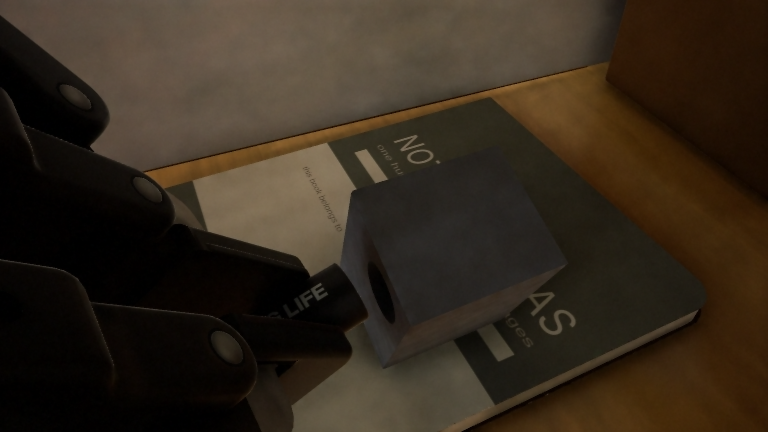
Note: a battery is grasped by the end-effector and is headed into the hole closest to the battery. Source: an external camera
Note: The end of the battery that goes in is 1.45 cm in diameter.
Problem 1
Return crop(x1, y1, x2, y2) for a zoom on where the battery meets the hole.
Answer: crop(260, 160, 440, 340)
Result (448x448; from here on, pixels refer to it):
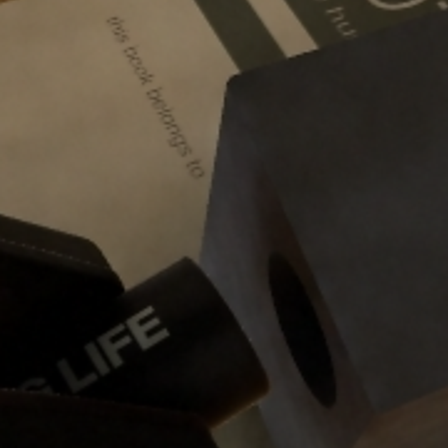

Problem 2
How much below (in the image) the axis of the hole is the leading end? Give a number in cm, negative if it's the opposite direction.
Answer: -0.28

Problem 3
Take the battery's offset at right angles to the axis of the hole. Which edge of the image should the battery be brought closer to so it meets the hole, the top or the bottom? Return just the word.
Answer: bottom

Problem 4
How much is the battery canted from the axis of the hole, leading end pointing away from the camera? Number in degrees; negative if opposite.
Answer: -6

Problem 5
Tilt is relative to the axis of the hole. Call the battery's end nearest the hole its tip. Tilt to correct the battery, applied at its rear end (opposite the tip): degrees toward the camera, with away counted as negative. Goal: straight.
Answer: 6°

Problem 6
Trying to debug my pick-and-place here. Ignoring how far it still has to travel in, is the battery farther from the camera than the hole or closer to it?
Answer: Closer

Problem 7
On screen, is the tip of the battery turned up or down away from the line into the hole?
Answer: up
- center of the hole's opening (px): [300, 329]
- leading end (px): [230, 321]
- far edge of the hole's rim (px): [283, 335]
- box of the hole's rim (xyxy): [267, 251, 336, 408]
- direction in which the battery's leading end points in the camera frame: [0.83, -0.51, 0.21]
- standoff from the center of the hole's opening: 0.70 cm
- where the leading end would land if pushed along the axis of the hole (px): [303, 294]
